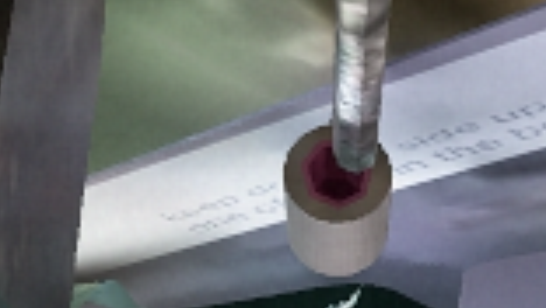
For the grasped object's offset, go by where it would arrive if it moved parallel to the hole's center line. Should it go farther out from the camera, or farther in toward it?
Farther out from the camera, 2 mm.
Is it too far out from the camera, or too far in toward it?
Too far in toward the camera, 2 mm.
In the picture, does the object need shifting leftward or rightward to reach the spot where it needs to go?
It needs shifting leftward.
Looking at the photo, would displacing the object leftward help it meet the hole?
Yes
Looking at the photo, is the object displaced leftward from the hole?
No
